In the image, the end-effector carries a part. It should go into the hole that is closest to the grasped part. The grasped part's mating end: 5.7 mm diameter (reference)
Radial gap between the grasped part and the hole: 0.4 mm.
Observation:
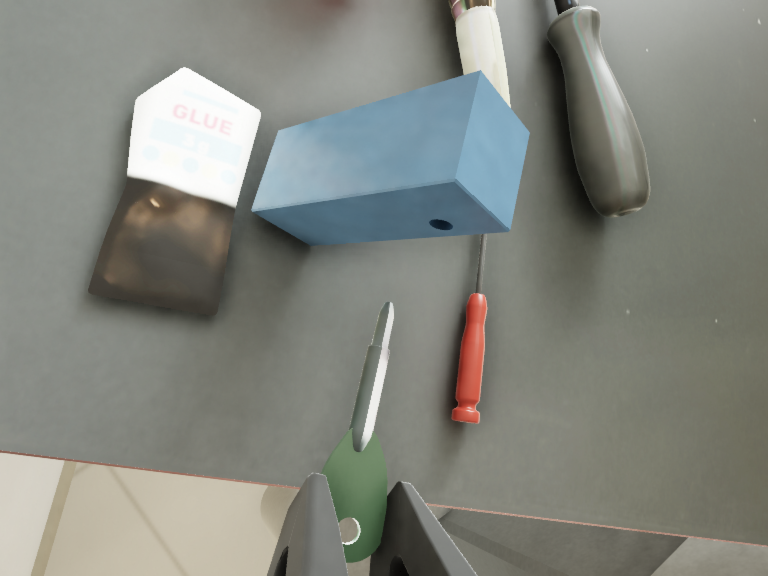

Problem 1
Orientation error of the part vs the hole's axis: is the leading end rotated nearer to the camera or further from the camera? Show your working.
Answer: If it were straight, the part would be seen about 76° from end-on
It's seen about 70° from end-on
Its rear end leans 76 - 70 = 6° nearer to the camera, so its leading end points further from the camera
So: further
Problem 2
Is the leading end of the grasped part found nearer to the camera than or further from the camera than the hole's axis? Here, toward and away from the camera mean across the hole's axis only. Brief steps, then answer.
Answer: Leading end at [389, 302], hole at [441, 224]
Gap along the axis ≈ 23.6 mm
Pushed straight in, it lands at [410, 220]
Its miss has a component of 2.7 px further from the camera
Scale that way ≈ 1.47 px/mm
Offset = 2.7 / 1.47 = 1.8 mm
So: further
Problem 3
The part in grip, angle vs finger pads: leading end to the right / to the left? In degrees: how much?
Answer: 1 degree right
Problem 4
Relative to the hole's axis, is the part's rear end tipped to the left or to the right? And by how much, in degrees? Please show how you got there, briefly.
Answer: Leading end at [389, 302]
50 mm back along its center line: [343, 506]
If it were straight, that would be at [337, 503]
The difference has a component of 6.8 px to the right
At about 4.35 px/mm, that's 6.8 / 4.35 = 1.6 mm
Its rear end leans asin(1.6 / 50) = 2° that way, so its leading end points to the left
So: 2 degrees right
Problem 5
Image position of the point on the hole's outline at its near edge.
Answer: [442, 220]
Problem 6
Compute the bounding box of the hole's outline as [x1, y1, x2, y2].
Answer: [429, 219, 452, 230]
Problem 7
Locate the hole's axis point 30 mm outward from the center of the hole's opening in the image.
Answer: [415, 332]
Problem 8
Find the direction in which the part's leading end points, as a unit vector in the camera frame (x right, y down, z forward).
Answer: [0.21, -0.91, 0.36]
